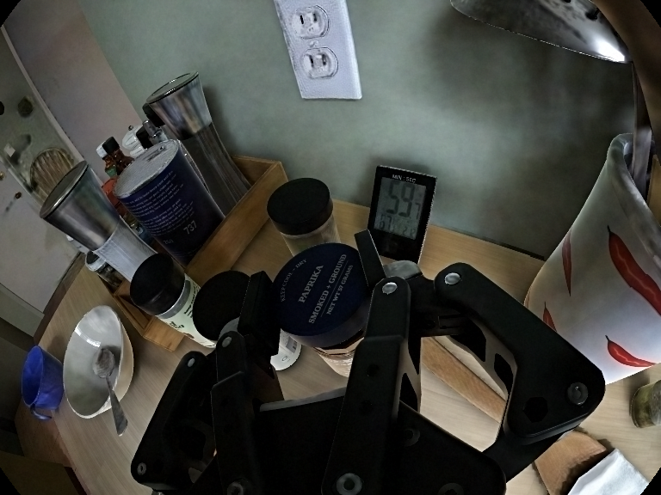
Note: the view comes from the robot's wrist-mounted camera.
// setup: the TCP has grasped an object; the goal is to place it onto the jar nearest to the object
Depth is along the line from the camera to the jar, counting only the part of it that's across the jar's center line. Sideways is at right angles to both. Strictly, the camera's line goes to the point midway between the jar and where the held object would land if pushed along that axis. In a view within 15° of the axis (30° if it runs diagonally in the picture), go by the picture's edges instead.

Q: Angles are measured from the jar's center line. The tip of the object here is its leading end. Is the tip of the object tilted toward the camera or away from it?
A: toward

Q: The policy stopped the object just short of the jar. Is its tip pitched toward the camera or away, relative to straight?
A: Its tip is pitched toward the camera.

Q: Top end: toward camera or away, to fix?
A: toward

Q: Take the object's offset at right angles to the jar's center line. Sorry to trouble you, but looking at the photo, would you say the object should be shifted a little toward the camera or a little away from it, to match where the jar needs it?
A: away

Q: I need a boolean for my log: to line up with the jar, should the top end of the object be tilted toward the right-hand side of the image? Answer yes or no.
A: yes

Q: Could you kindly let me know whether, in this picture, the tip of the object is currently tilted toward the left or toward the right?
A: The tip is tilted toward the right.
